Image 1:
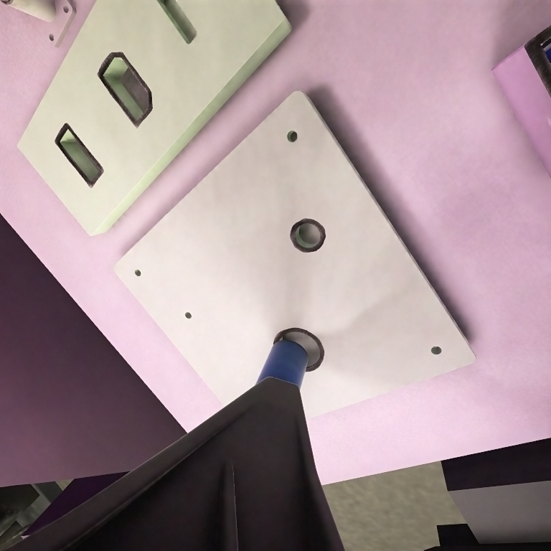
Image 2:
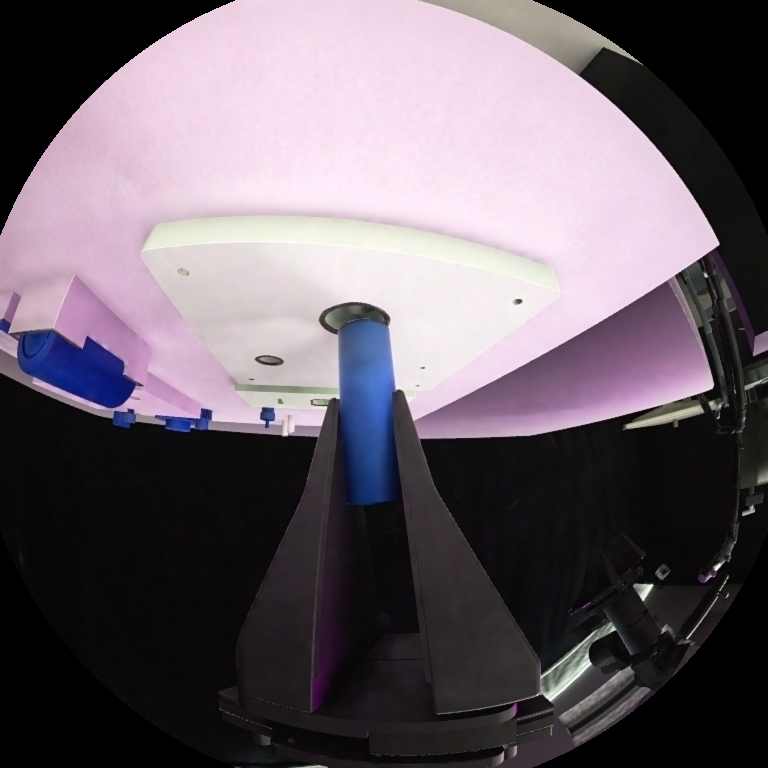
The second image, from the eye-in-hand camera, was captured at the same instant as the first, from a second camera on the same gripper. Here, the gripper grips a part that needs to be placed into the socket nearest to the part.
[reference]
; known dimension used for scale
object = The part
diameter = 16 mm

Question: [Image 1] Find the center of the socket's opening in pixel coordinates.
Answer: (298, 350)

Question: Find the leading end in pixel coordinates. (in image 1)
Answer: (289, 354)

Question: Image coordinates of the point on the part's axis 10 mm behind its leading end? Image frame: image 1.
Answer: (283, 371)

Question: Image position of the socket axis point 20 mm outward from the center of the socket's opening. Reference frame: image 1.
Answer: (286, 382)

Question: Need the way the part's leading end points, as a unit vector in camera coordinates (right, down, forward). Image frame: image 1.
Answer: [0.28, -0.43, 0.86]

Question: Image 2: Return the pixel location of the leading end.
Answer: (363, 331)

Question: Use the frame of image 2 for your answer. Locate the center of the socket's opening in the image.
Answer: (354, 321)

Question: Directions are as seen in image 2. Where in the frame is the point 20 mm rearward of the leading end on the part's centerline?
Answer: (367, 393)

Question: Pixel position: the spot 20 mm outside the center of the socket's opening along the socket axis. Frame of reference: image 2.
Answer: (353, 384)

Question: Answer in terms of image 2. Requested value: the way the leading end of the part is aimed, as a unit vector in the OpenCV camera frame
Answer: [-0.09, -0.94, 0.34]

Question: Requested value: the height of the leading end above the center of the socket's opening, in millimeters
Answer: 3

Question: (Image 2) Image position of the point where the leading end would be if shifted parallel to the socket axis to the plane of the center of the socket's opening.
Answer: (363, 324)

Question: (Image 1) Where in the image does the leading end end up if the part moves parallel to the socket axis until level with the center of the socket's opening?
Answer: (291, 351)

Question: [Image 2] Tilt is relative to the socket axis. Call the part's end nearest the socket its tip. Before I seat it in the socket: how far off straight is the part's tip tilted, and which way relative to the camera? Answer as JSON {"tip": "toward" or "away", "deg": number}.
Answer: {"tip": "away", "deg": 3.9}

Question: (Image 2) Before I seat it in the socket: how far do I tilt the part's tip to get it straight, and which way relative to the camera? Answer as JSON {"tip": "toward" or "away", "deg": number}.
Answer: {"tip": "toward", "deg": 3.9}

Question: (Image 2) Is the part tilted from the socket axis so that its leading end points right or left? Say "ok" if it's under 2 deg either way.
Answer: Left

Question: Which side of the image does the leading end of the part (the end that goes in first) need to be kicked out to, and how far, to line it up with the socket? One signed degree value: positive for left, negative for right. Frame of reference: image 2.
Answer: -3.2°

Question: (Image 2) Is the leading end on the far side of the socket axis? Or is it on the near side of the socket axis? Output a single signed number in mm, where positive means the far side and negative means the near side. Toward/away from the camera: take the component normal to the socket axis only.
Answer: 2
